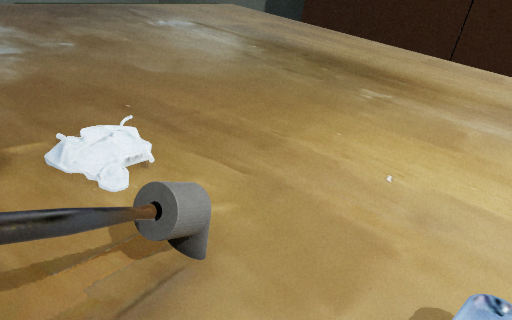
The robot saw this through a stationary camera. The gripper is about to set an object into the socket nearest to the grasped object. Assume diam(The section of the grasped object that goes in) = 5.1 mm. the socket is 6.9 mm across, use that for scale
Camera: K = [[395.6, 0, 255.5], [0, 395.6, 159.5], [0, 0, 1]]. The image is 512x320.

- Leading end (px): (150, 211)
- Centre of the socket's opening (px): (154, 211)
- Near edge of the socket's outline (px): (162, 210)
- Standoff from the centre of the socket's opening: 7.1 mm
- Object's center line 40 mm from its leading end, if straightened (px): (32, 220)
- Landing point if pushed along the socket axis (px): (165, 210)
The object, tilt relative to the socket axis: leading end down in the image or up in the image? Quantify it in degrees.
Up, 1.2°
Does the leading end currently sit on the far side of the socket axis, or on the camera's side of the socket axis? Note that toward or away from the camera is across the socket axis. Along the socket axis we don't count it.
Camera's side
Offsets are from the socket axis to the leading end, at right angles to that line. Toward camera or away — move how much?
4.8 mm away from the camera.
